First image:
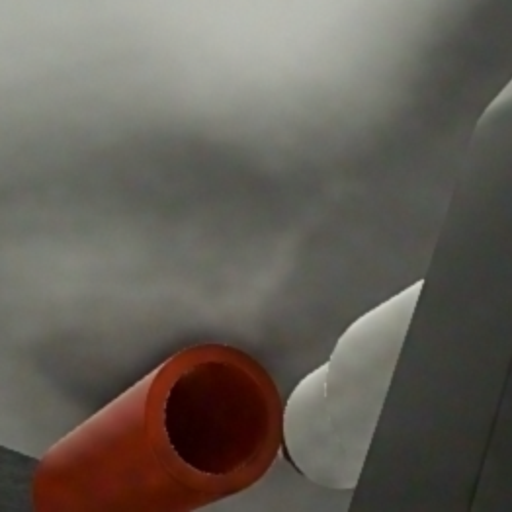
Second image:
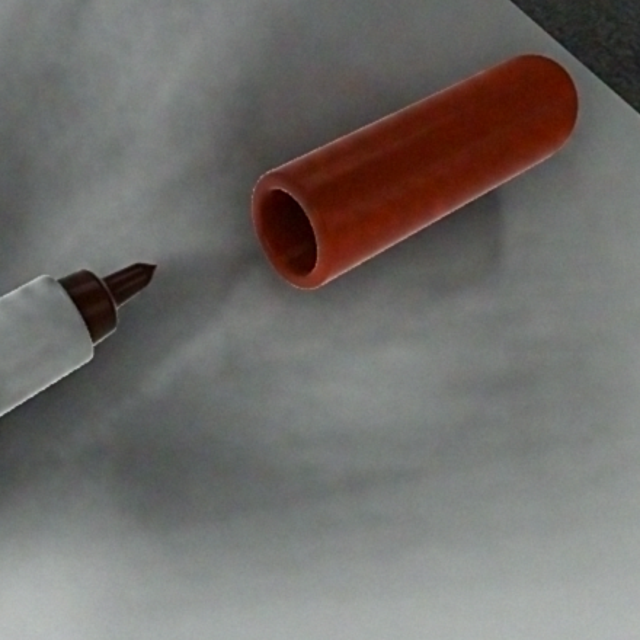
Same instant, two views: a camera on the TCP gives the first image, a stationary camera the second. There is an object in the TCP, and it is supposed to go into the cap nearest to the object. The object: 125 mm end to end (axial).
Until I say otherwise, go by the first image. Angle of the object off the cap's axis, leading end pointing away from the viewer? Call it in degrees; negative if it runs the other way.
6.8
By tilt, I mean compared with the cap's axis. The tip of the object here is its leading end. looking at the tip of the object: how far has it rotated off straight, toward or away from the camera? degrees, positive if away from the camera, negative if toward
+6.8°
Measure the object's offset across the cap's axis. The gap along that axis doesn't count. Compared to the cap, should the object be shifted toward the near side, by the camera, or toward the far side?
Toward the far side, 5.8 mm.
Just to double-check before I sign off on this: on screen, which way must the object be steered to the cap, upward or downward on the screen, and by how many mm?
Upward, 6.5 mm
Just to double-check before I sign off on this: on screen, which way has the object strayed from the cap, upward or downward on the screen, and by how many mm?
Downward, 6.5 mm
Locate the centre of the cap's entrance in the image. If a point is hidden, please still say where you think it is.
(218, 416)
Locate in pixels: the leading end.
(287, 453)
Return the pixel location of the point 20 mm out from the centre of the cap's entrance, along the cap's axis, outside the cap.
(308, 366)
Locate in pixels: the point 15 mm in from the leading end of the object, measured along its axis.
(351, 421)
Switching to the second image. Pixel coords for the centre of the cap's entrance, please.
(285, 234)
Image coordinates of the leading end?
(157, 265)
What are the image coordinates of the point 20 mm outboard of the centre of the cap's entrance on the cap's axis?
(151, 303)
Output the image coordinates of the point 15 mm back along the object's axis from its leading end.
(48, 329)
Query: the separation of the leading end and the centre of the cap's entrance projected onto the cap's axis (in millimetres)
19.4
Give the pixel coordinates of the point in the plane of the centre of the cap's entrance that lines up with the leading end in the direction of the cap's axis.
(303, 190)
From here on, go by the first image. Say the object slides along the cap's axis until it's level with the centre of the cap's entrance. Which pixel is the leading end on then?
(198, 496)
